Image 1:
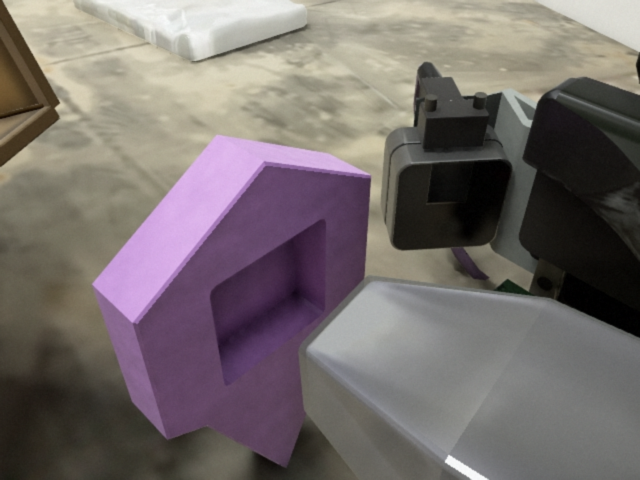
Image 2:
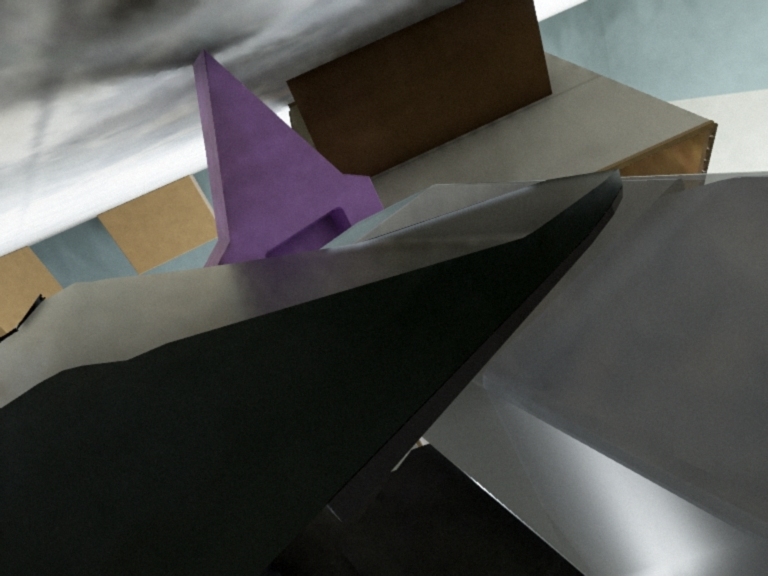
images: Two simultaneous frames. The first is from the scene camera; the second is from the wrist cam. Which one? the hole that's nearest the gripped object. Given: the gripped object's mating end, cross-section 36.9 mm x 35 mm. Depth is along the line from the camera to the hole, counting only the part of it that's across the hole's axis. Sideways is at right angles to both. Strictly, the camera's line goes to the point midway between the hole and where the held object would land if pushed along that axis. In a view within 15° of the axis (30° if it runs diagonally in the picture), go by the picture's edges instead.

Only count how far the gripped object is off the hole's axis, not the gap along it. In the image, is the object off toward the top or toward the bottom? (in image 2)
Bottom
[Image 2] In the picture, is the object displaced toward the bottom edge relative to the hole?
Yes
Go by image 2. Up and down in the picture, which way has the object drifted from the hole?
Down
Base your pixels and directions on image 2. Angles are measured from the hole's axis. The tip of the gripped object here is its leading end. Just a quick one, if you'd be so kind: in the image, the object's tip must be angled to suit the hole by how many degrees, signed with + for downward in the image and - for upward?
+4.6°
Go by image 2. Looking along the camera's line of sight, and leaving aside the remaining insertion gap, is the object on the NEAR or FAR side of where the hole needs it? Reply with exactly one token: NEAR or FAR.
NEAR
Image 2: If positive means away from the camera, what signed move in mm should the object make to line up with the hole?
+1.9 mm
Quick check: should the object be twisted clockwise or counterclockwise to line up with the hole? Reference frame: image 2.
clockwise
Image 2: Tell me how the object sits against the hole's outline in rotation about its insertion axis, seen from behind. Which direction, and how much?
Counterclockwise, 2.9 degrees
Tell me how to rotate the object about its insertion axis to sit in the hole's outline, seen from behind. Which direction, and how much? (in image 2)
Clockwise, 2.9 degrees
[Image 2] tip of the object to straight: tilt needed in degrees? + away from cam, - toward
-4.4°
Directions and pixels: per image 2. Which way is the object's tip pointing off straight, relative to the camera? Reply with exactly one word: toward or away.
away
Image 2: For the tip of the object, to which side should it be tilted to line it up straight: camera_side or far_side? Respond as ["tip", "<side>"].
["tip", "camera_side"]
